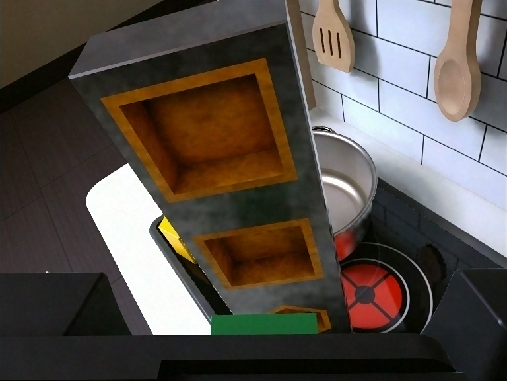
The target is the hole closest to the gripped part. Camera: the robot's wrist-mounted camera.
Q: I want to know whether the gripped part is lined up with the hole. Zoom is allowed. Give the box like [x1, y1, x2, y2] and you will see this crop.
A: [150, 190, 340, 380]
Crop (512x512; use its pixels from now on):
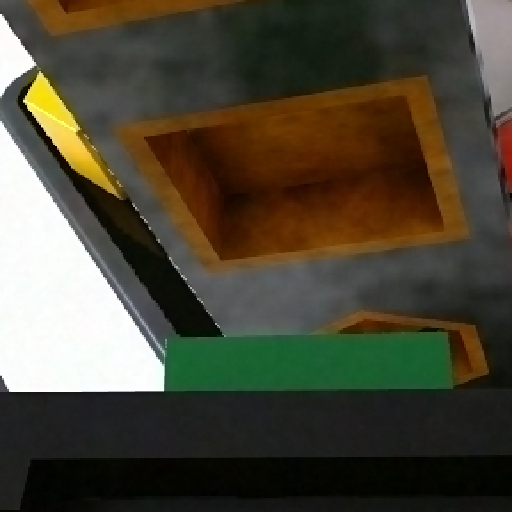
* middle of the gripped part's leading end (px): (309, 374)
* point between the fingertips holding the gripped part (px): (301, 420)
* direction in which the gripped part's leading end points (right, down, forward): [-0.01, -0.82, 0.57]
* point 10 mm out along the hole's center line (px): (304, 243)
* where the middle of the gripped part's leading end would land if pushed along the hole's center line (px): (306, 217)
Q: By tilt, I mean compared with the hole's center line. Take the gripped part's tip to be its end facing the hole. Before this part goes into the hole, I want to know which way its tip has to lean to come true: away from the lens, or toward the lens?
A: Away from the lens
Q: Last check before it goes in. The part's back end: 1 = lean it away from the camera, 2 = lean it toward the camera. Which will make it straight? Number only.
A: 2
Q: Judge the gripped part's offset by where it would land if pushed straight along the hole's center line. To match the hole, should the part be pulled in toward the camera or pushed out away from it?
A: Pulled in
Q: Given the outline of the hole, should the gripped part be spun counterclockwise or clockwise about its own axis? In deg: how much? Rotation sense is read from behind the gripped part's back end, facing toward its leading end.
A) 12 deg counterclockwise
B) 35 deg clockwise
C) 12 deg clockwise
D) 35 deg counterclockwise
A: A
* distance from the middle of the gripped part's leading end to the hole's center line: 9 mm
